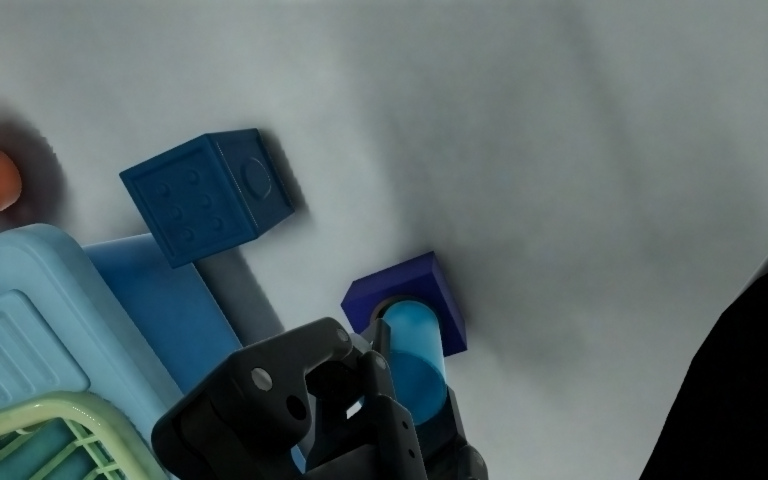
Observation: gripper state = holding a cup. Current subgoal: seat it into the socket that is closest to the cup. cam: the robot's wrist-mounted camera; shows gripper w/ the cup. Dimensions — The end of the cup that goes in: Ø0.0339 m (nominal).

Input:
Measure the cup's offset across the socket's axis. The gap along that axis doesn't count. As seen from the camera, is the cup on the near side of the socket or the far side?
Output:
near
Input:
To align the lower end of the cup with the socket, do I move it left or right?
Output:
left
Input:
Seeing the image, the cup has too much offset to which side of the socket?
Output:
The right
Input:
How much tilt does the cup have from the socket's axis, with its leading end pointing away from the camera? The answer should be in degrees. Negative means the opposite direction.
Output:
-2
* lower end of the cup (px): [410, 324]
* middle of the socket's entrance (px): [405, 328]
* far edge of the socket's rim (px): [401, 354]
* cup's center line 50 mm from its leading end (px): [400, 385]
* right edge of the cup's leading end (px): [438, 329]
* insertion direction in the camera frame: [0.14, -0.30, 0.94]
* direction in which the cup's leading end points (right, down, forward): [0.15, -0.33, 0.93]
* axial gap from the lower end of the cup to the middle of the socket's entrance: 0.8 mm
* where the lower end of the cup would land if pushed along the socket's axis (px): [410, 323]
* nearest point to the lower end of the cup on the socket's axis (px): [405, 328]
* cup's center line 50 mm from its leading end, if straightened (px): [401, 382]
